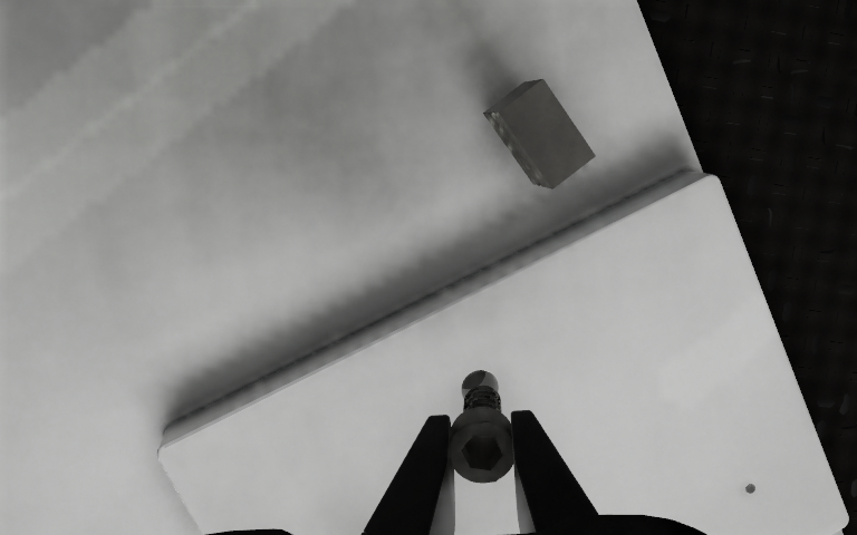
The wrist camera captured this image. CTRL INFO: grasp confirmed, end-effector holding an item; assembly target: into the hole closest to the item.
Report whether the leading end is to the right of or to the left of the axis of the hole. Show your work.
Leading end at (482, 402), hole at (480, 388)
Gap along the axis ≈ 19.3 mm
Pushed straight in, it lands at (465, 377)
Its miss has a component of 14.9 px to the left
Scale that way ≈ 4.05 px/mm
Offset = 14.9 / 4.05 = 3.7 mm
Answer: Left
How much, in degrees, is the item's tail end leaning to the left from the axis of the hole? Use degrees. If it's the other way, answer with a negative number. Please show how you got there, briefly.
Leading end at (482, 402)
20 mm back along its center line: (482, 436)
If it were straight, that would be at (504, 433)
The difference has a component of 21.6 px to the left
At about 4.94 px/mm, that's 21.6 / 4.94 = 4.4 mm
Its tail end leans asin(4.4 / 20) = 13° that way, so its leading end points to the right
Answer: +13
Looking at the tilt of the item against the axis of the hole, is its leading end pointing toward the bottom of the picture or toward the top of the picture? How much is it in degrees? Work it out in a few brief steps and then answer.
Leading end at (482, 402)
20 mm back along its center line: (482, 436)
If it were straight, that would be at (504, 433)
The difference has a component of 2.0 px toward the bottom of the picture
At about 4.82 px/mm, that's 2.0 / 4.82 = 0.4 mm
Its tail end leans asin(0.4 / 20) = 1° that way, so its leading end points toward the top of the picture
Answer: 1° up
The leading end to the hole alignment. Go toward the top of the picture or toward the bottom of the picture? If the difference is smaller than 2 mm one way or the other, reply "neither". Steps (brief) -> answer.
Leading end at (482, 402), hole at (480, 388)
Gap along the axis ≈ 19.3 mm
Pushed straight in, it lands at (465, 377)
Its miss has a component of 11.6 px toward the top of the picture
Scale that way ≈ 3.98 px/mm
Offset = 11.6 / 3.98 = 2.9 mm
Answer: Down
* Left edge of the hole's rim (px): (461, 389)
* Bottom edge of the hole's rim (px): (479, 406)
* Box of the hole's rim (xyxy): [461, 370, 498, 406]
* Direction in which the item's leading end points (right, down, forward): [0.06, -0.18, 0.98]
